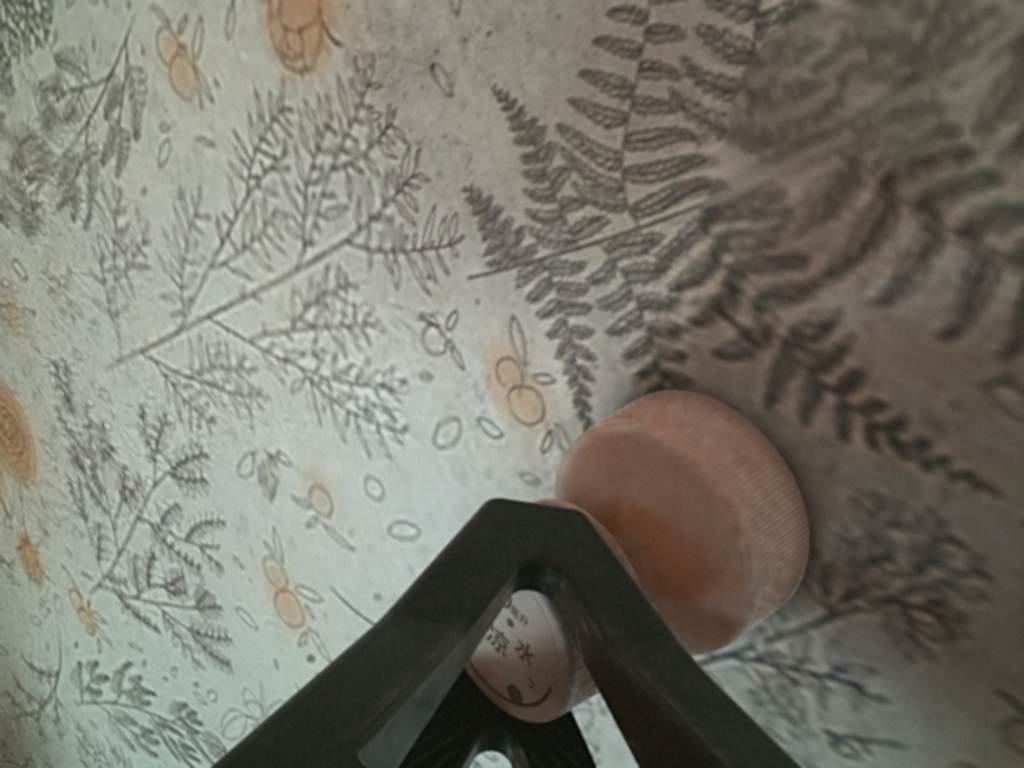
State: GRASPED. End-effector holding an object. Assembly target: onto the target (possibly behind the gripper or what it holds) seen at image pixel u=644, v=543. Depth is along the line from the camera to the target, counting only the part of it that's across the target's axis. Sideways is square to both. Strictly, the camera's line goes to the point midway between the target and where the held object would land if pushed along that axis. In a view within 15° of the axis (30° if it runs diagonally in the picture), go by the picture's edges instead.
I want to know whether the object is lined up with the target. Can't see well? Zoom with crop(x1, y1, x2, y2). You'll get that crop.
crop(410, 350, 820, 760)
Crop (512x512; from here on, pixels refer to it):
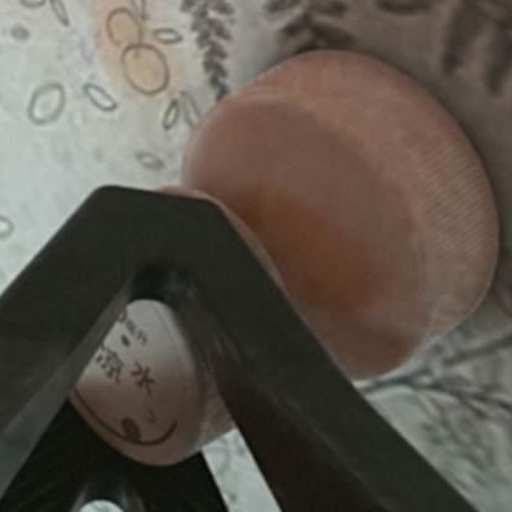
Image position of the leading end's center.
[205, 299]
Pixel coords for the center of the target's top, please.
[293, 241]
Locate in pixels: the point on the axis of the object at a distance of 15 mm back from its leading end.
[112, 352]
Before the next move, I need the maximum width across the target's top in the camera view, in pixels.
318 px
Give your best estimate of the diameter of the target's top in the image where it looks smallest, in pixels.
216 px
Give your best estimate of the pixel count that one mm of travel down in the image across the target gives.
8.4
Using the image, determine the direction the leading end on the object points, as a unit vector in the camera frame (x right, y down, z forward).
[0.73, -0.29, 0.62]
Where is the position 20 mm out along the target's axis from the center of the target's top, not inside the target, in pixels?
[185, 314]
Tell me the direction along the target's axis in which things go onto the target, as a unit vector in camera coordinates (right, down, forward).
[0.68, -0.32, 0.66]
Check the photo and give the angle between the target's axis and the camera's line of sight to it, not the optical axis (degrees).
47°
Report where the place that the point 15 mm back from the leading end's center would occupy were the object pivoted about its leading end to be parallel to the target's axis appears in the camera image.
[119, 357]
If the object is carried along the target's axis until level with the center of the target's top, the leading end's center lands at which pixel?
[261, 261]
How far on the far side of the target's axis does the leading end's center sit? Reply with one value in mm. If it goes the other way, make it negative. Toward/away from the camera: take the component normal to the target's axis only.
7
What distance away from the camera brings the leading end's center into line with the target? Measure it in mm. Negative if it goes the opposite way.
-7
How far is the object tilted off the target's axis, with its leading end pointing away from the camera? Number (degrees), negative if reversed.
-2
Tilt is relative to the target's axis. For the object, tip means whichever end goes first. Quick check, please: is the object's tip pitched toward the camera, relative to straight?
Yes
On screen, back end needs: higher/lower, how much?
Lower, 3°
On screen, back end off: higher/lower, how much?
Higher, 3°
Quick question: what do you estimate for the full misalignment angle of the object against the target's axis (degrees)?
4°
